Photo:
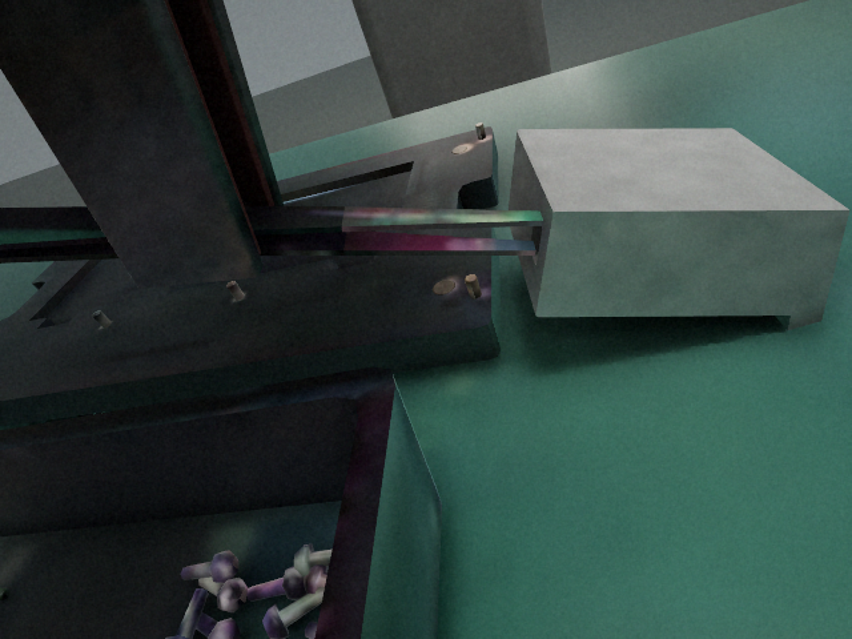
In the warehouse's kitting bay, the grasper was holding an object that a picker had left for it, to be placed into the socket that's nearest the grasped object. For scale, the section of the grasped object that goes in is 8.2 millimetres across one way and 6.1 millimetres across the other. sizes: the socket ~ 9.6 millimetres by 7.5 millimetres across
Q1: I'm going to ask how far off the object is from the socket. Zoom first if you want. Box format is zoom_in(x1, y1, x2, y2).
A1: zoom_in(340, 80, 580, 320)
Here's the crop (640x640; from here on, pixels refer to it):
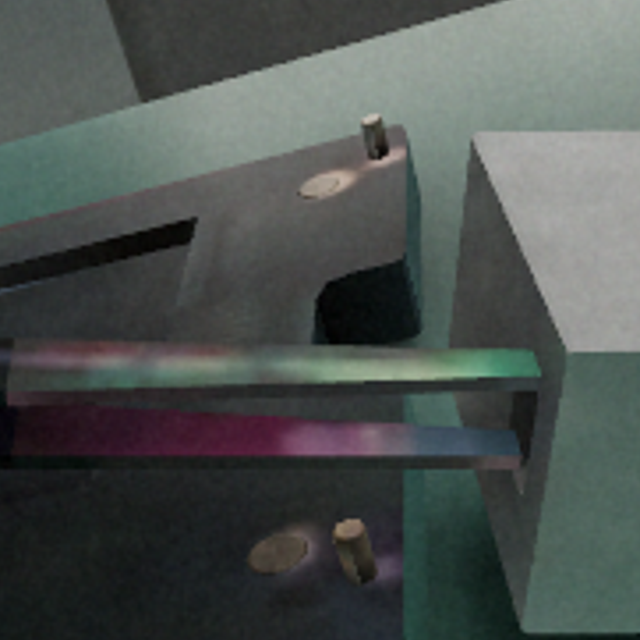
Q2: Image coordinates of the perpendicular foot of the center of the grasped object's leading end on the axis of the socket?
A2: [507, 422]
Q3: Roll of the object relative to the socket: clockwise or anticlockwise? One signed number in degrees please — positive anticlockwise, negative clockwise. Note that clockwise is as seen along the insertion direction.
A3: -6.4
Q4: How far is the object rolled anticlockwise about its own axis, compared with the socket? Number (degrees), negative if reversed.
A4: -6.4
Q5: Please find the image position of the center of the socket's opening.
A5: [521, 422]
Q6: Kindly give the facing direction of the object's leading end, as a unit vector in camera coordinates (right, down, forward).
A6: [1.00, 0.00, 0.03]
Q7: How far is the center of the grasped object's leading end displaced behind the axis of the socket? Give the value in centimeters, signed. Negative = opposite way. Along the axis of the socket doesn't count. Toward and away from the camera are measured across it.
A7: -0.65
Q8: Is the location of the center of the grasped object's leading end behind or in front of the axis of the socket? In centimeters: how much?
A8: In front, 0.65 cm
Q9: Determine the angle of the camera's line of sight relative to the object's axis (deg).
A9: 76.5°
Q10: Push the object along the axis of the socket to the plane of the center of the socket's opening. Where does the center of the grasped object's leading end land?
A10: [541, 410]
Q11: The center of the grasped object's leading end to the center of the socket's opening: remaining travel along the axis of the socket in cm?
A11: 0.11 cm
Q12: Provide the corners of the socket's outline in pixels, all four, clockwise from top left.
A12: [521, 342], [539, 389], [521, 501], [505, 451]
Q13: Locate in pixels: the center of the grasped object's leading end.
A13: [527, 410]
